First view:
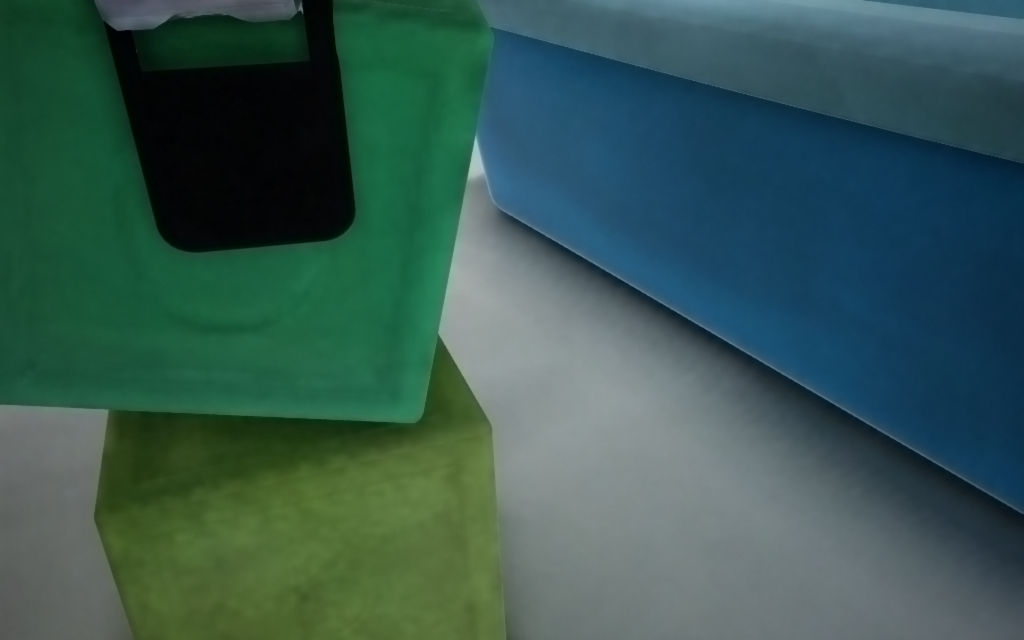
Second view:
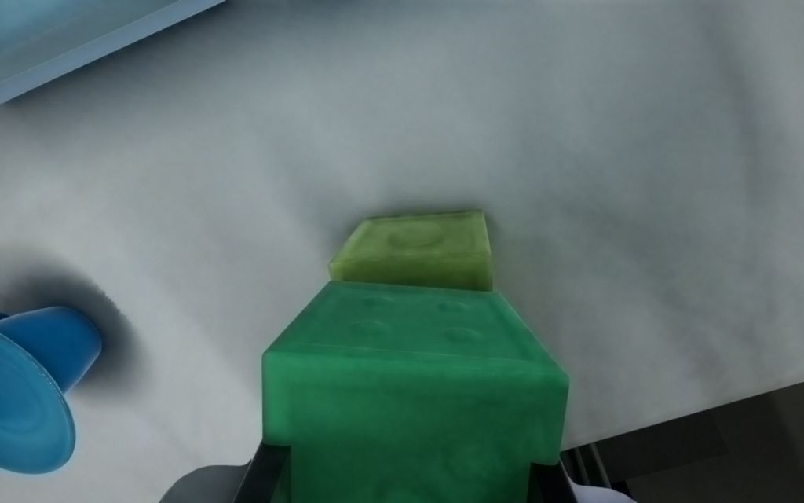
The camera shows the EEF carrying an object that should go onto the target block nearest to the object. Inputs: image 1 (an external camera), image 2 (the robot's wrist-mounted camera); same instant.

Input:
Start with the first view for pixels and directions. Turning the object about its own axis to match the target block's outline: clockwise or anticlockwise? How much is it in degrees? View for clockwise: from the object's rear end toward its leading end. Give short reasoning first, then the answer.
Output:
Across its leading end, its midline runs from (45, 294) to (411, 323)
Matched to the target block, that would run from (38, 310) to (407, 308)
So it's rolled about 10° clockwise
So: 10° anticlockwise
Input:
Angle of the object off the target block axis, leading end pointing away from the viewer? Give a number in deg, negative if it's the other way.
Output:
+8
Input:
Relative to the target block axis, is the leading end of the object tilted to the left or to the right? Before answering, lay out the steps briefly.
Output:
Leading end at (236, 309)
30 mm back along its center line: (243, 125)
If it were straight, that would be at (195, 117)
The difference has a component of 45.2 px to the right
At about 7.52 px/mm, that's 45.2 / 7.52 = 6.0 mm
Its rear end leans asin(6.0 / 30) = 12° that way, so its leading end points to the left
So: Left
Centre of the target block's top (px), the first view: (284, 372)
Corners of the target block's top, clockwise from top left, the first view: (115, 332), (409, 279), (495, 423), (89, 516)
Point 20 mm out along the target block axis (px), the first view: (262, 259)
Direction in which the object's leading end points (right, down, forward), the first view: [-0.19, 0.84, 0.51]
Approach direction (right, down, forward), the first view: [0.05, 0.89, 0.46]
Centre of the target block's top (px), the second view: (414, 330)
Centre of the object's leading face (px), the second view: (409, 365)
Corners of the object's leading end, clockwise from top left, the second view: (328, 278), (503, 291), (485, 447), (323, 434)
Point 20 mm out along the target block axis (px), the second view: (406, 369)
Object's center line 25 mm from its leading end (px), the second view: (408, 411)
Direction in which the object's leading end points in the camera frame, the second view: [0.03, -0.18, 0.98]
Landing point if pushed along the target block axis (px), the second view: (414, 343)
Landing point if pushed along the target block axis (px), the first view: (251, 377)
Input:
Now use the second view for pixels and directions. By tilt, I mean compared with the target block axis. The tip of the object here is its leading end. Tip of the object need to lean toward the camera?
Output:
Yes
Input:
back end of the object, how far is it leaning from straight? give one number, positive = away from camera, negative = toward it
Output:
-13°
